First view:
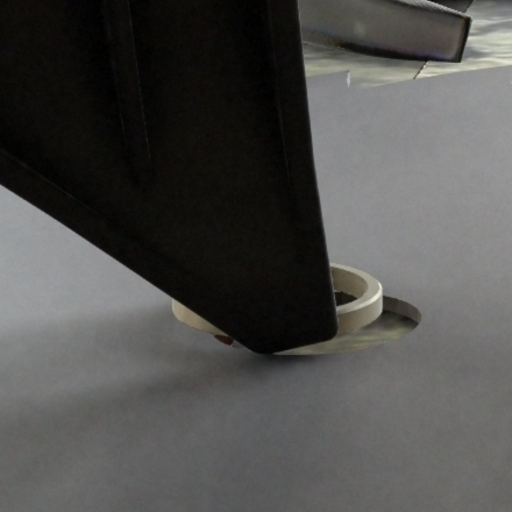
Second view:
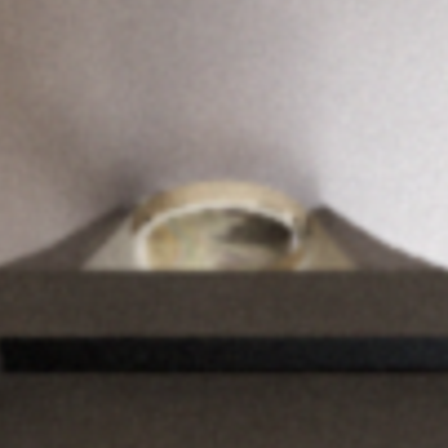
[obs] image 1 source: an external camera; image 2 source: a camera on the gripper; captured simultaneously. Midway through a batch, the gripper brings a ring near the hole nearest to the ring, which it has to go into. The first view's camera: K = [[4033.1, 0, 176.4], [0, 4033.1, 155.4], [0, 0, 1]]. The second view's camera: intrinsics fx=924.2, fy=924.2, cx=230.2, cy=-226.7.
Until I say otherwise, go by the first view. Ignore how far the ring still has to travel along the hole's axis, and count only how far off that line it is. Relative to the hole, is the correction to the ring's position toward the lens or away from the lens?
Toward the lens
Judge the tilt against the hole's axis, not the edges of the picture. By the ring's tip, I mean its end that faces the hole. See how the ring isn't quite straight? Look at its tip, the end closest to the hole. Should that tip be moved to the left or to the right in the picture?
Right
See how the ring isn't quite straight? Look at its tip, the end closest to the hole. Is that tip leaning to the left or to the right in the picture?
Left
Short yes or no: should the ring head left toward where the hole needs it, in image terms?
No
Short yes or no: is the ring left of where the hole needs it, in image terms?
Yes
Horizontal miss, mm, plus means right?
-5 mm
